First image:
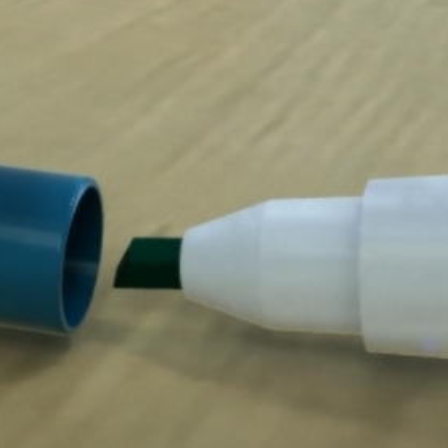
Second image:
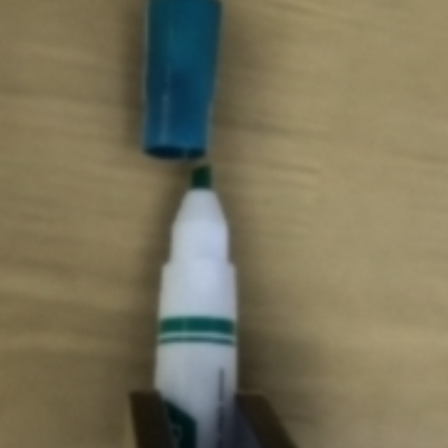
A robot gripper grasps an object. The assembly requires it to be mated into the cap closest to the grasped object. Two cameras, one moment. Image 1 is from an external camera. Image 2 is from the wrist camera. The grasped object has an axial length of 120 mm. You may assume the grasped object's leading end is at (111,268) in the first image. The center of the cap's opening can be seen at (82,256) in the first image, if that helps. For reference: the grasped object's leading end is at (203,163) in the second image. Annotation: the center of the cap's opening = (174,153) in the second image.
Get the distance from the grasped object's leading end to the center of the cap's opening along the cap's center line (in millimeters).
1 mm

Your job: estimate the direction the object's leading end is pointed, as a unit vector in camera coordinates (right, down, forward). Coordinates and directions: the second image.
[0.04, -0.99, 0.10]

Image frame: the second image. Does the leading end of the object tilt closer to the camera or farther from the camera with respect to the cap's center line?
Farther

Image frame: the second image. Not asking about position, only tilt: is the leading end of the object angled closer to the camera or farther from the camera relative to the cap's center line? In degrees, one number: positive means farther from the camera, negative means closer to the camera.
7

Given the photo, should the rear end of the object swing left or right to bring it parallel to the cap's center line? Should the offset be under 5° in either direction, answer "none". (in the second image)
none

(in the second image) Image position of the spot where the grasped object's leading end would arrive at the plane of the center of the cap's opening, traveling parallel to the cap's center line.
(203,159)

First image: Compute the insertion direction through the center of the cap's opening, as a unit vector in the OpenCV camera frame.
[-0.96, -0.13, 0.23]

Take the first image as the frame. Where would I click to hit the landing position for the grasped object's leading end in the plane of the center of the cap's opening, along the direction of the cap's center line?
(102,267)

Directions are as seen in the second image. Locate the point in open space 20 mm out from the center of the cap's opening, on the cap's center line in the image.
(169,242)

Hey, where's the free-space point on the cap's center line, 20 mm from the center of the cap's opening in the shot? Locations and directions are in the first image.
(301,288)

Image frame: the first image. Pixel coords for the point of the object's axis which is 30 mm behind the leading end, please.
(431,272)

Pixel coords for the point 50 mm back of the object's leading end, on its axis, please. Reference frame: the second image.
(197,381)

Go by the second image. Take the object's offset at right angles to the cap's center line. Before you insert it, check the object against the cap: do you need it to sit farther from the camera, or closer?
Closer

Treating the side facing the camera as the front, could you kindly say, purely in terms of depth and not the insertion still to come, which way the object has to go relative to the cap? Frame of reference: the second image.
Toward the front

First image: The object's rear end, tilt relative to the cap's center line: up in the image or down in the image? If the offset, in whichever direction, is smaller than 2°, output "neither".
Up

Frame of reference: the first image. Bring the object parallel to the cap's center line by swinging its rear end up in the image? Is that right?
No
